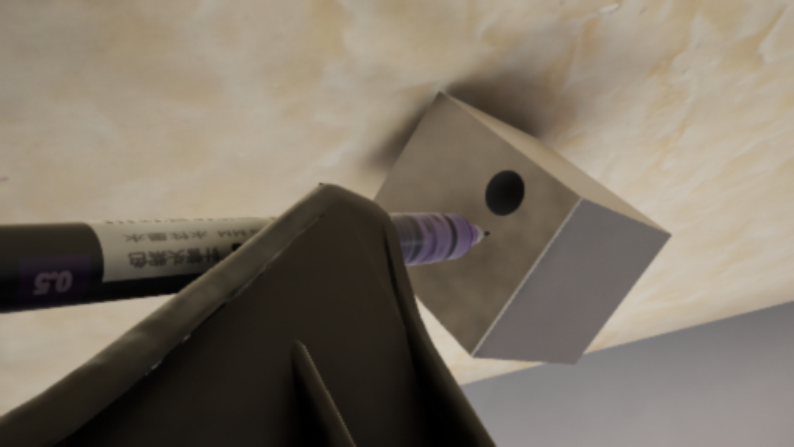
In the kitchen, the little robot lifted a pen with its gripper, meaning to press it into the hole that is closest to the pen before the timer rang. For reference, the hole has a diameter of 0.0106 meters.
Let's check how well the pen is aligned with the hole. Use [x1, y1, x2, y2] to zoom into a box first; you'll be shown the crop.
[360, 150, 560, 350]
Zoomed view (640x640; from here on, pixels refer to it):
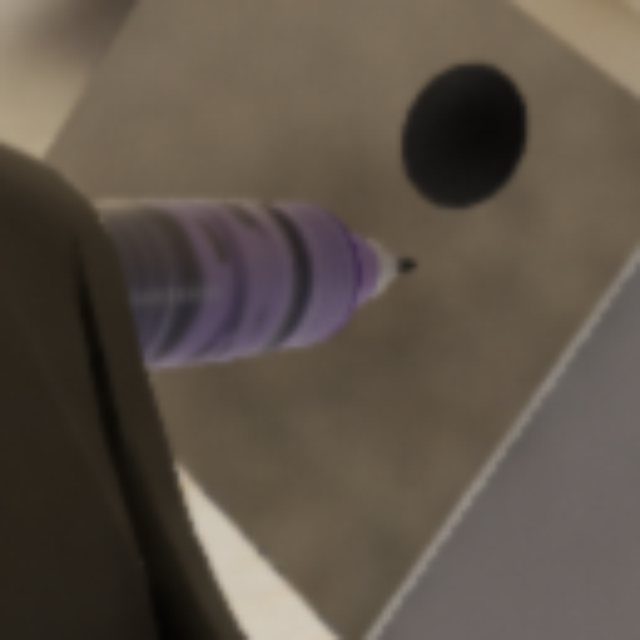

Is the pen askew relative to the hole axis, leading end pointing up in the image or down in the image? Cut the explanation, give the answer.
up

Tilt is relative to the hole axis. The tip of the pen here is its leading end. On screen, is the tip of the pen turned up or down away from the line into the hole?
up

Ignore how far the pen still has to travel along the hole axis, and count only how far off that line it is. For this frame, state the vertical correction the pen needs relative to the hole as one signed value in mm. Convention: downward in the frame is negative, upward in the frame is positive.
+9.7 mm

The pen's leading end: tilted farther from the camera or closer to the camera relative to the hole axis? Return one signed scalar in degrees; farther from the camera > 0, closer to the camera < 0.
+9.2

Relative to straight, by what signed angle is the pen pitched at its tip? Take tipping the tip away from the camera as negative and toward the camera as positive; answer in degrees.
-9.2°
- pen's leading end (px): [413, 265]
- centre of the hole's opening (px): [463, 135]
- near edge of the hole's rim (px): [523, 153]
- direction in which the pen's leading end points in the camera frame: [0.59, -0.02, 0.81]
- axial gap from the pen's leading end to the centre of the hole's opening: 2.3 mm
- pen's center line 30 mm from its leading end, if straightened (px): [129, 184]
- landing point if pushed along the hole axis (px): [432, 270]
